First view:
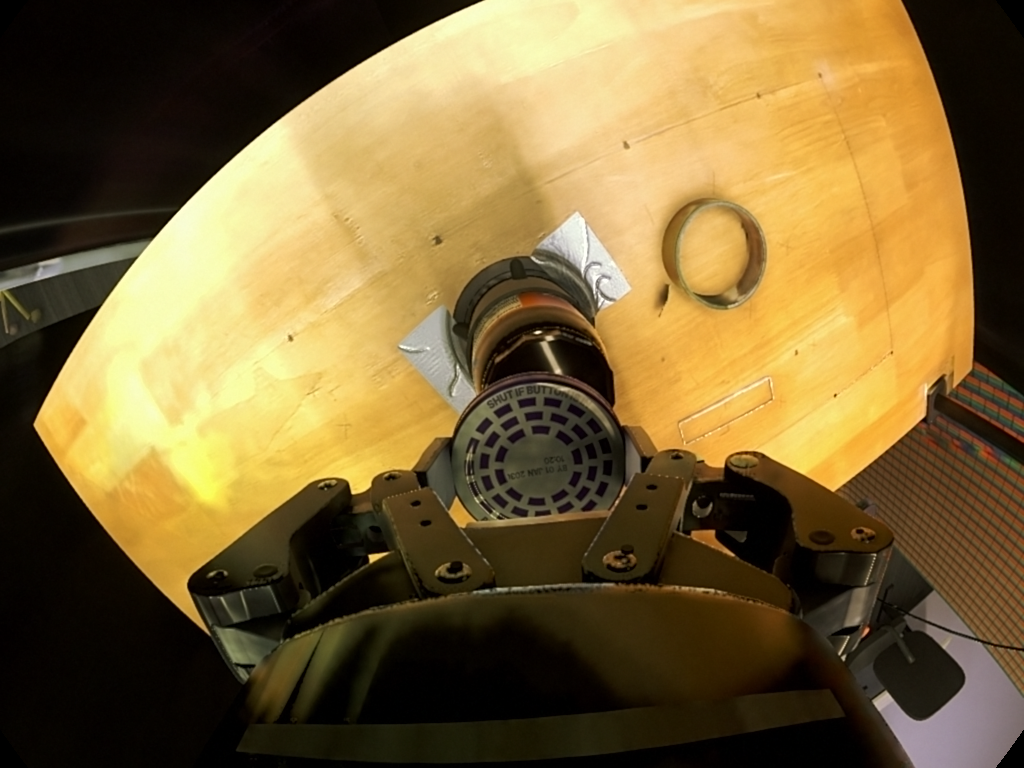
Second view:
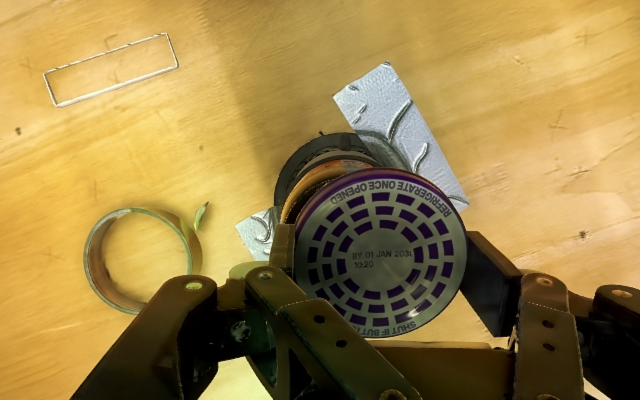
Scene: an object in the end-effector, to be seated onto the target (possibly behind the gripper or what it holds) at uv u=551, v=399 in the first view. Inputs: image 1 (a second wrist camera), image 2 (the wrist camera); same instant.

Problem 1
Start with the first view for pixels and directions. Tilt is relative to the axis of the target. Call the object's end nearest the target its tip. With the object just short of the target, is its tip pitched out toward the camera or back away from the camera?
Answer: Back away from the camera
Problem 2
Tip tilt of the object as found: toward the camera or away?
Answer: As found, the tip is tilted 10° away from the camera.
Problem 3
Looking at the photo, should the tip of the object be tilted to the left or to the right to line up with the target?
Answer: To the left.
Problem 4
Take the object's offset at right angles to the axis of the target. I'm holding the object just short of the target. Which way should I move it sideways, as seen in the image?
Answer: Right.
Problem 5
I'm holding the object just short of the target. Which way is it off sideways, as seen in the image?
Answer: Left.
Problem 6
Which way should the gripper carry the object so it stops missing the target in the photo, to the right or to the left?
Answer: It should carry it to the right.
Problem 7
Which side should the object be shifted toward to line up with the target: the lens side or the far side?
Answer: the lens side
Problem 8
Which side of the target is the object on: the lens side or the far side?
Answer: the far side
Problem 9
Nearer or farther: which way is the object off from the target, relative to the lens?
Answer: Farther
